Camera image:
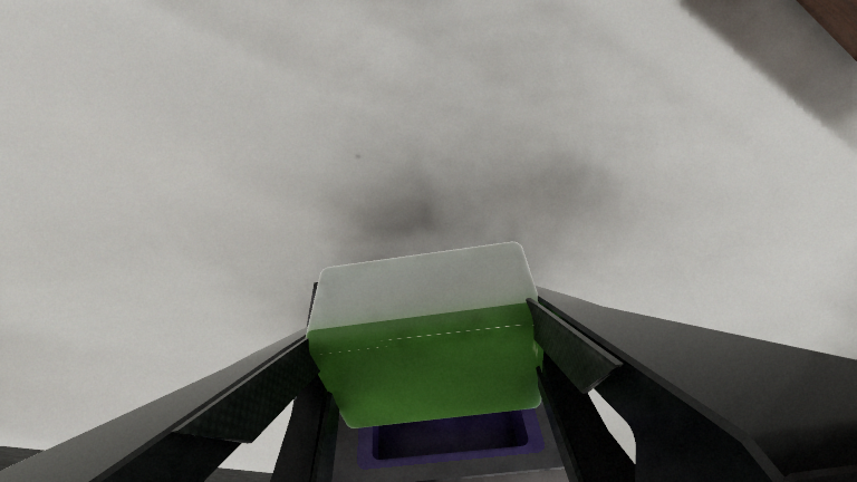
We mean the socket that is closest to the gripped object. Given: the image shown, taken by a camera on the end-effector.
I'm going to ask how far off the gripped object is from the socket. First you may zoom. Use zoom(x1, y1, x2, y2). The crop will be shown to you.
zoom(310, 202, 590, 482)
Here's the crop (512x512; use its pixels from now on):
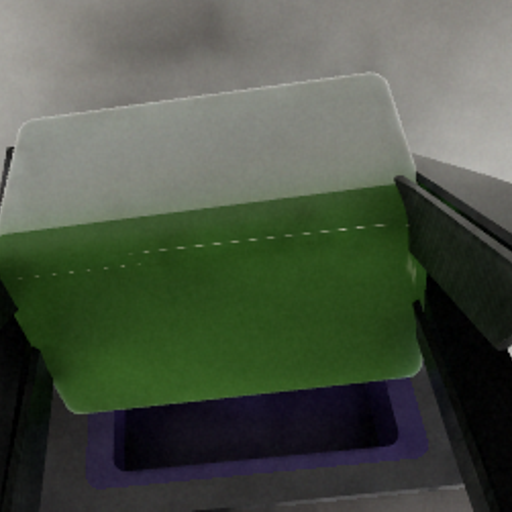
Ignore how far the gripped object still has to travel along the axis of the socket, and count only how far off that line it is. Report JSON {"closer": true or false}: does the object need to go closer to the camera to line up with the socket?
{"closer": false}
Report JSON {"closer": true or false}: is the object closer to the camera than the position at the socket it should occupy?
{"closer": true}
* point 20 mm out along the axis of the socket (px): (250, 332)
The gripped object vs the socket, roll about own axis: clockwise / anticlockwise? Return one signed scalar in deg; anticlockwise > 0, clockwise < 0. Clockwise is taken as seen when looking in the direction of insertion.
-2
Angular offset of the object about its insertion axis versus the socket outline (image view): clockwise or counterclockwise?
clockwise
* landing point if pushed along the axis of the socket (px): (239, 425)
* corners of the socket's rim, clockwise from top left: (115, 333), (367, 311), (401, 444), (112, 472)
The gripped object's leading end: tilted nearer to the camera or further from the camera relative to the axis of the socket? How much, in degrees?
nearer, 1°
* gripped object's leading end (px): (238, 320)
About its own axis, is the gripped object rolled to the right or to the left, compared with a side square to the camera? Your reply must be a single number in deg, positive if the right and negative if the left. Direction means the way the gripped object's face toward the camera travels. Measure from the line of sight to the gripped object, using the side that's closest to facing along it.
-8
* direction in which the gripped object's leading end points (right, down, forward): [0.15, 0.76, 0.64]
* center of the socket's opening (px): (249, 385)
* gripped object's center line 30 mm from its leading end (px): (208, 196)
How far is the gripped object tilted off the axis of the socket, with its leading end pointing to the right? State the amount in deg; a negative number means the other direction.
7
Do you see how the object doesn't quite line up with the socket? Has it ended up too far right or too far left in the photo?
It's ended up too far left.
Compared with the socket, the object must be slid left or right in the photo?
Right
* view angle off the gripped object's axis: 32°
